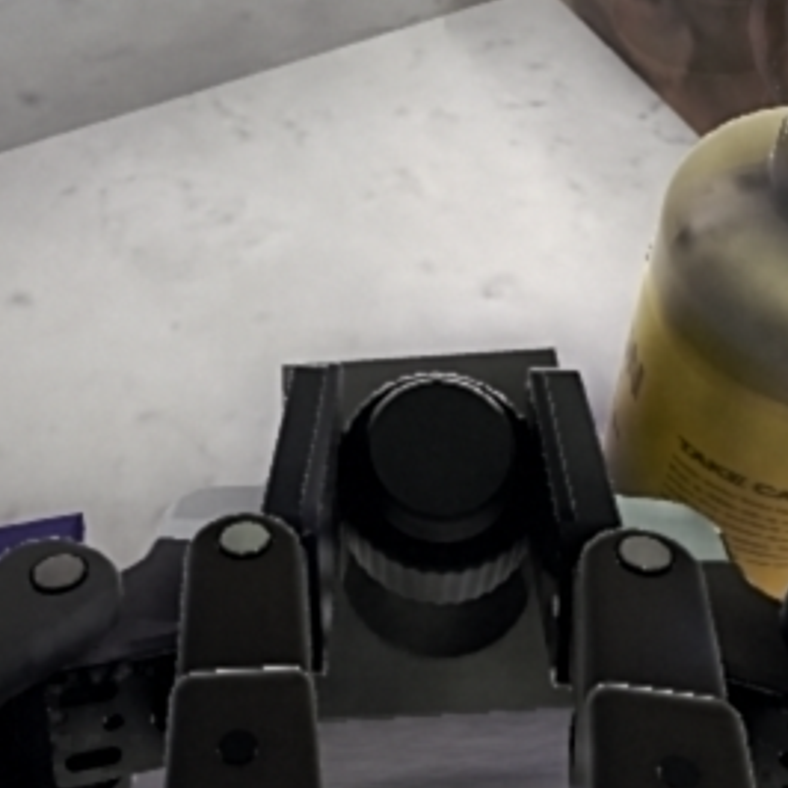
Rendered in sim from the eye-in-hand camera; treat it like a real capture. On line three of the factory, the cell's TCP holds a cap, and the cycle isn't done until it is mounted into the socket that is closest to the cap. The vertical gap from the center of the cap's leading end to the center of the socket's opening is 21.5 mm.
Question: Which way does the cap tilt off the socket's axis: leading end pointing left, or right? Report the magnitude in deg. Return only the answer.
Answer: 0 degrees
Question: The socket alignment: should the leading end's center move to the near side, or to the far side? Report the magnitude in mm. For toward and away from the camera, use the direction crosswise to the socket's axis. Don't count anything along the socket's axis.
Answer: far side, 2.0 mm
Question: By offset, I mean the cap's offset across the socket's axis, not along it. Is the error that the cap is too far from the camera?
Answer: No
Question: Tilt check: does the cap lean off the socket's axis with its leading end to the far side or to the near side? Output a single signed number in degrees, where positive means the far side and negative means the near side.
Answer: 8
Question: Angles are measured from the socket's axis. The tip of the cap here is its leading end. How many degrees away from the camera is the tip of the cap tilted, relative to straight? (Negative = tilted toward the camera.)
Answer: 8°
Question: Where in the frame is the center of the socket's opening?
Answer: [435, 558]
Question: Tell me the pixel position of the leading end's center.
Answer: [436, 502]
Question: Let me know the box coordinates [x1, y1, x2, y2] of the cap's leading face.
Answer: [339, 410, 535, 604]
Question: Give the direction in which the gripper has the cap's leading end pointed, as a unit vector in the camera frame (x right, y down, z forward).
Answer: [0.07, 0.61, 0.79]
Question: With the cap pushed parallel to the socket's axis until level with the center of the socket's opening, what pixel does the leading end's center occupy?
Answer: [433, 571]
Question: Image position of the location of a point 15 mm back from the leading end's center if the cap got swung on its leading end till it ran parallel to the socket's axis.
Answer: [439, 446]
